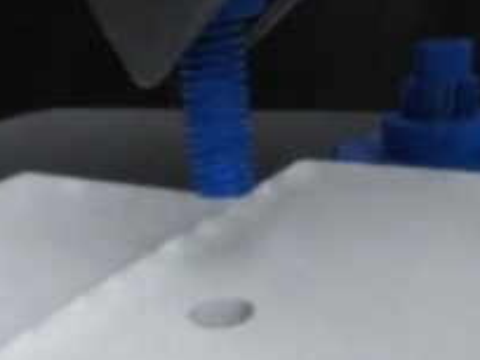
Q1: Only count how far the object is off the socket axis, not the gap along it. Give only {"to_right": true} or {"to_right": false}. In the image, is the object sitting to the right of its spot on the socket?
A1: {"to_right": true}
